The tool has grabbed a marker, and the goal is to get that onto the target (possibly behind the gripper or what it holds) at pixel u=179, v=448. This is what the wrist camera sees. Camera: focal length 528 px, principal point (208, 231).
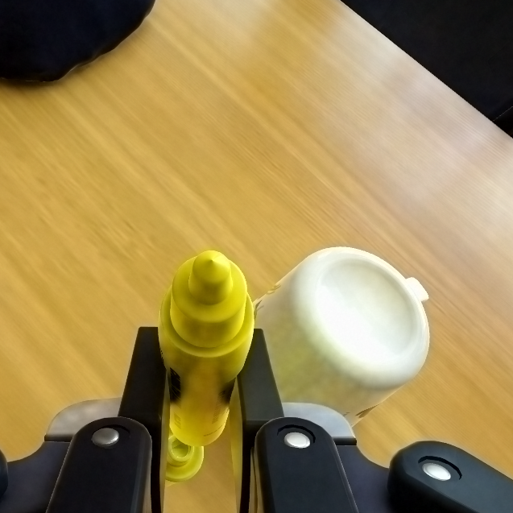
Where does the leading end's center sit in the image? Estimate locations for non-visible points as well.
(197, 416)
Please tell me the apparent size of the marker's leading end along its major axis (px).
60
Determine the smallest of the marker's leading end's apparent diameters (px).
57
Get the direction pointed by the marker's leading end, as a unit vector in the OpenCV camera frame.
[-0.04, 0.50, 0.87]
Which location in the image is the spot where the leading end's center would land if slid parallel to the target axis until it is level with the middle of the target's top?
(188, 424)
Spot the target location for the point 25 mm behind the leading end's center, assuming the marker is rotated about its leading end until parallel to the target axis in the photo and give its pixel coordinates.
(221, 392)
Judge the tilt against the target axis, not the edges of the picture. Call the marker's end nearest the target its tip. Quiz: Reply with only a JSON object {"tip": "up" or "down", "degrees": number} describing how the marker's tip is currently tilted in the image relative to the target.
{"tip": "up", "degrees": 5}
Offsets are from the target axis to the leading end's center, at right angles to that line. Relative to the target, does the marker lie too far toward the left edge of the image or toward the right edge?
It lies too far toward the right edge.
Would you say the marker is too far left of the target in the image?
No
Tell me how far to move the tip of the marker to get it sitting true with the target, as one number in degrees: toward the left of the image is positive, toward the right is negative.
15°
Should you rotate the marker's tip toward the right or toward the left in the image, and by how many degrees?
Toward the left, 15°
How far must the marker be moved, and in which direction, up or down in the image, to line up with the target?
7.6 mm down
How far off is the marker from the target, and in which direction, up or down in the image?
7.6 mm up
